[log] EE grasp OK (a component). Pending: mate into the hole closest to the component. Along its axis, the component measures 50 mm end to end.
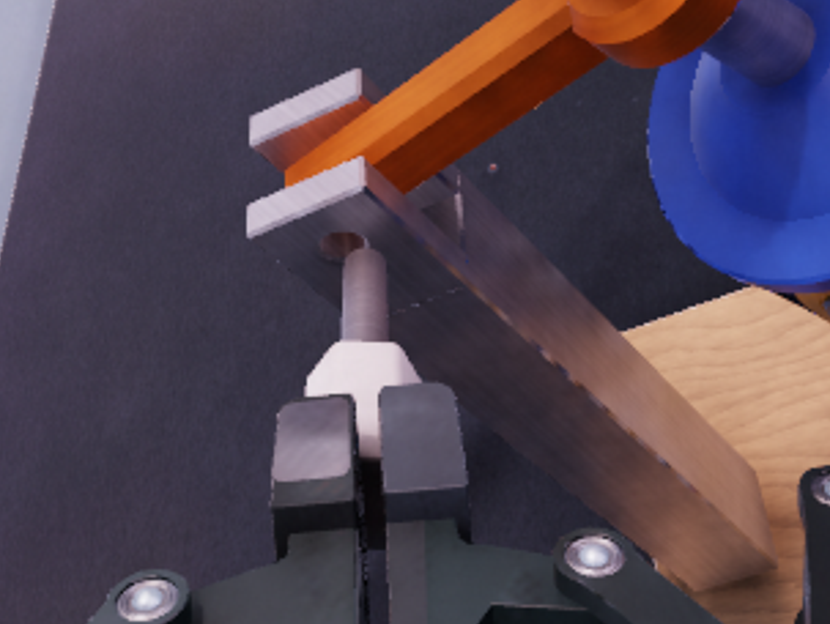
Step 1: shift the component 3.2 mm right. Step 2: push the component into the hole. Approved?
No. That move goes the wrong way. Swing the component's rear end 26 degrees farther from the camera, pivoting on its leading end. Move the component 3.2 mm left. Then slide it straight in.
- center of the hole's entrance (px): x=342, y=245
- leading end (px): x=365, y=263
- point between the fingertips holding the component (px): x=370, y=449
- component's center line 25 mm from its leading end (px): x=364, y=368
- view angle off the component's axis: 31 degrees
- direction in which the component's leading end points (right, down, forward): [-0.04, -0.34, 0.94]
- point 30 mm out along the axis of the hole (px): x=346, y=443
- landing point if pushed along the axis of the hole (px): x=364, y=245
